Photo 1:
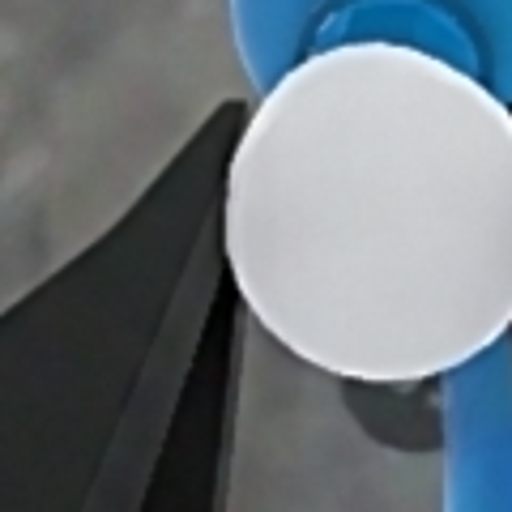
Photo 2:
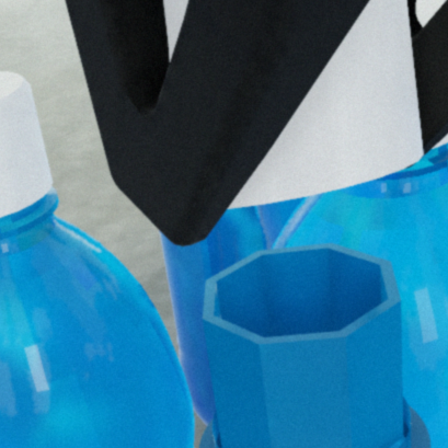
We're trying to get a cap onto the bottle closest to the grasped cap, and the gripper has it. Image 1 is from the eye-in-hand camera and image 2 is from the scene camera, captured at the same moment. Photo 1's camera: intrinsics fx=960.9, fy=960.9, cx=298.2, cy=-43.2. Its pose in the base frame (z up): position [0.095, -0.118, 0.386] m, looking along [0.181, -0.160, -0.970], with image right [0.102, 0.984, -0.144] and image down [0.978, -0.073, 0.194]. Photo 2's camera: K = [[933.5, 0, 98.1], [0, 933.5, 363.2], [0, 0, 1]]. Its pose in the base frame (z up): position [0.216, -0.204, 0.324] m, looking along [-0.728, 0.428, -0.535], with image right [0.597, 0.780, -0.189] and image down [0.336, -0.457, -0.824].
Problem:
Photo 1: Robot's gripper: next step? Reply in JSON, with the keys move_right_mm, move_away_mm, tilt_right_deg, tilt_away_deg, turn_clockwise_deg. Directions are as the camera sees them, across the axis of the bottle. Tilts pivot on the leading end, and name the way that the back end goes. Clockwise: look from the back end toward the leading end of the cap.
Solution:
{"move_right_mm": 0.4, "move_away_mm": 0.1, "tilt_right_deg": -4, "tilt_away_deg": 14, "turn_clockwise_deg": 0}
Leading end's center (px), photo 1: (373, 174)
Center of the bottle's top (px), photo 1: (384, 128)
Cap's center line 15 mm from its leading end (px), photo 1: (380, 201)
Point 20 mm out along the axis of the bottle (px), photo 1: (373, 192)
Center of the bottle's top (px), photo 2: (297, 289)
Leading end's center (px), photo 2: (284, 177)
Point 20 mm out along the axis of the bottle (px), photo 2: (284, 138)
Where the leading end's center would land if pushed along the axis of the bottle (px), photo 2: (294, 290)
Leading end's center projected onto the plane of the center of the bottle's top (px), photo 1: (381, 126)
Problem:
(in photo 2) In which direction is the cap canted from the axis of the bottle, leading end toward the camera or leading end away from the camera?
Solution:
Toward
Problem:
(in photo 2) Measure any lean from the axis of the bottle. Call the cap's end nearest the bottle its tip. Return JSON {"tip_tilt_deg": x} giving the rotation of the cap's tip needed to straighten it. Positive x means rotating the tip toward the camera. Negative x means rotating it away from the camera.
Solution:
{"tip_tilt_deg": -15}
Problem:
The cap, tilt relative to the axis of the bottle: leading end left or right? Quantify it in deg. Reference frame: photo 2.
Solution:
Right, 4°
